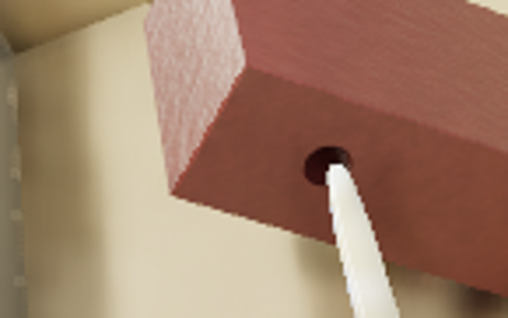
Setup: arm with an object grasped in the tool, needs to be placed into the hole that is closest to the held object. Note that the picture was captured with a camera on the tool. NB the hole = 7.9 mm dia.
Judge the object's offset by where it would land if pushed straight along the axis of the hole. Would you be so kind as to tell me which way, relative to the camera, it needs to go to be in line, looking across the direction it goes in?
Away from the camera

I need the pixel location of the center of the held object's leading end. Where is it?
(336, 168)

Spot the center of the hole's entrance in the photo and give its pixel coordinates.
(327, 166)

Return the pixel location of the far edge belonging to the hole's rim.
(333, 185)

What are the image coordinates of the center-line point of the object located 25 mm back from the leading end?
(365, 275)

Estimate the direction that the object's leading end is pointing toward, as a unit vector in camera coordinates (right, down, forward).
[-0.22, -0.48, 0.85]

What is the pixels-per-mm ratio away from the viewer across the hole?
5.0

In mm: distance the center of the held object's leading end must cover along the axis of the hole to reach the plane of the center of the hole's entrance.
13 mm

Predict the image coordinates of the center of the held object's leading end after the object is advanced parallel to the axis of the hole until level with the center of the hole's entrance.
(322, 120)

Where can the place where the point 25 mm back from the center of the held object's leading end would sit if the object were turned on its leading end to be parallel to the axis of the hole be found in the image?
(366, 275)

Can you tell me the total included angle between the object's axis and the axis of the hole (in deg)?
0.3 degrees
